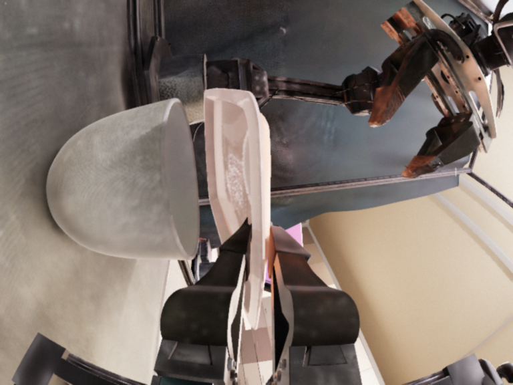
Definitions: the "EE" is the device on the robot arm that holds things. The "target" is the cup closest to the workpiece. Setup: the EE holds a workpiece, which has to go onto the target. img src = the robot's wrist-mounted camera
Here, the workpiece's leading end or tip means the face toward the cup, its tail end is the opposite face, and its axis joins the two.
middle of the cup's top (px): (186, 178)
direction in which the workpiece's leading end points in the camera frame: [-0.95, 0.11, -0.28]
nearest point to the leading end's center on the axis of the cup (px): (215, 175)
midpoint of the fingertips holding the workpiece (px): (261, 232)
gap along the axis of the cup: 0.0222 m
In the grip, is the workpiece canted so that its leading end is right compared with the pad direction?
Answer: no
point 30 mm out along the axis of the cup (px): (225, 174)
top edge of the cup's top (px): (181, 100)
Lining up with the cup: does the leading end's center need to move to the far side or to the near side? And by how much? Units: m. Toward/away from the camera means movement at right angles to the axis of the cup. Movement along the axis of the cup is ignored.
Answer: Hard to tell from this view: somewhere between 0.0290 m to the near side and 0.0110 m to the near side. I'd look again from closer, or from another side.
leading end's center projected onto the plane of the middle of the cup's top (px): (191, 180)
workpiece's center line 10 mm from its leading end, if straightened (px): (228, 176)
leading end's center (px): (216, 178)
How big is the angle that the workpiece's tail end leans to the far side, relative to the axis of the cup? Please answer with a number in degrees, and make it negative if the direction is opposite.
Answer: 10
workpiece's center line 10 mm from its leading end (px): (228, 176)
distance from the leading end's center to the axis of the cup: 0.0201 m
